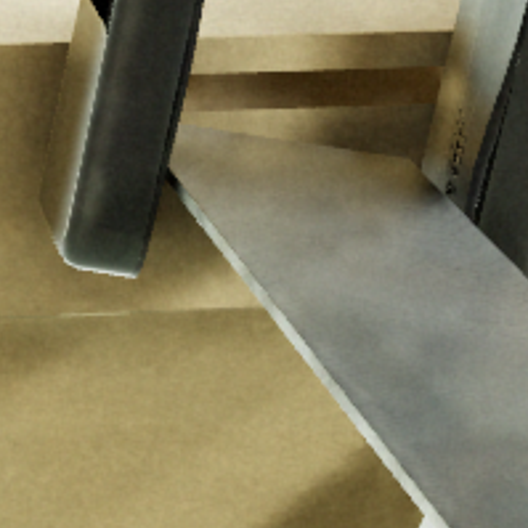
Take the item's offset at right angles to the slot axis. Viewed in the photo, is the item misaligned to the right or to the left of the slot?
Left
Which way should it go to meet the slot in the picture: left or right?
Right
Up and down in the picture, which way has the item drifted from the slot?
Down
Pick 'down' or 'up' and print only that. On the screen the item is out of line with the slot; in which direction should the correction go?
up
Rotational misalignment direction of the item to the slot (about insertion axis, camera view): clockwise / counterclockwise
clockwise
